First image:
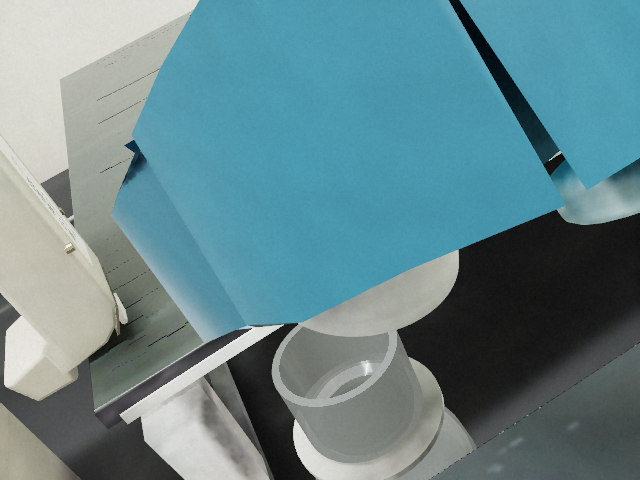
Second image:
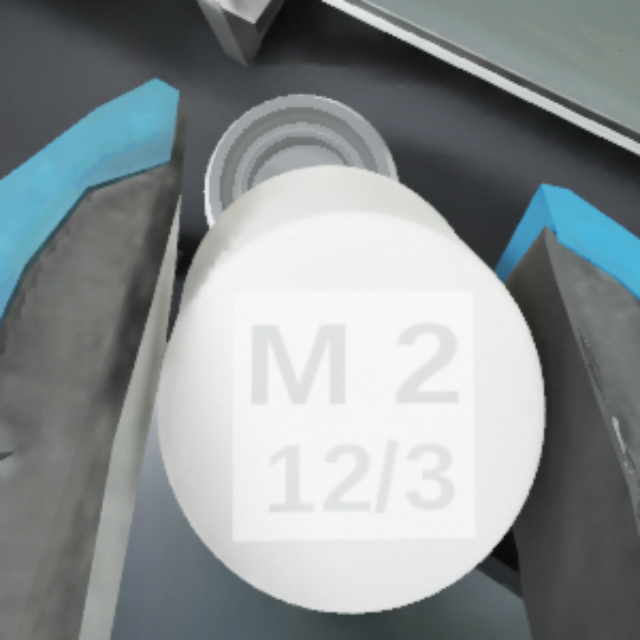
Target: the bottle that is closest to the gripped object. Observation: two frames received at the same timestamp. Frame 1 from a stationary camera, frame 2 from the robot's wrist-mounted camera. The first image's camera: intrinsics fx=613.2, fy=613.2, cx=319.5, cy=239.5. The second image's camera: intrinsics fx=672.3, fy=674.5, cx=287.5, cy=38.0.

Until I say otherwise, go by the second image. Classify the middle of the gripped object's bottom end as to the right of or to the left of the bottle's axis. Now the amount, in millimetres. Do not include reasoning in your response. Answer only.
right, 5 mm
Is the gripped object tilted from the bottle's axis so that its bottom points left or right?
left
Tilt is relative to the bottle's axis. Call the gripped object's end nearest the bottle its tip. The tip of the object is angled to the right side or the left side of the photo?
It is angled to the left side.
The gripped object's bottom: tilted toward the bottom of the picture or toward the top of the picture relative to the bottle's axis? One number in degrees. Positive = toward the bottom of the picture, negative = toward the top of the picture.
-12
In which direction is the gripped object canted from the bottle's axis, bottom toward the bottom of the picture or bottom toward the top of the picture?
up
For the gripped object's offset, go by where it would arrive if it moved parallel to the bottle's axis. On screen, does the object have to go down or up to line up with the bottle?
Up
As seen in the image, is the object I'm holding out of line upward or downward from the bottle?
downward
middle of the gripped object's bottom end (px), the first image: (362,264)
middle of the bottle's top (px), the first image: (332,351)
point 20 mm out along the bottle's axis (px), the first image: (304,296)
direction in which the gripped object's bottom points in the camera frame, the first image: [0.16, 0.76, 0.63]
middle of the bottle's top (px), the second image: (299,186)
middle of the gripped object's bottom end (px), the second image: (330,315)
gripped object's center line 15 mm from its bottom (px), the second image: (341,361)
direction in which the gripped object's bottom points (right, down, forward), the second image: [-0.03, 0.05, 1.00]
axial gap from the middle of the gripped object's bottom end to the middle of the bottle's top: 30 mm
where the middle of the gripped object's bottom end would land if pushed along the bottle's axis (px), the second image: (325,292)
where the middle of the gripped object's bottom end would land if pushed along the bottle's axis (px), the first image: (401,354)
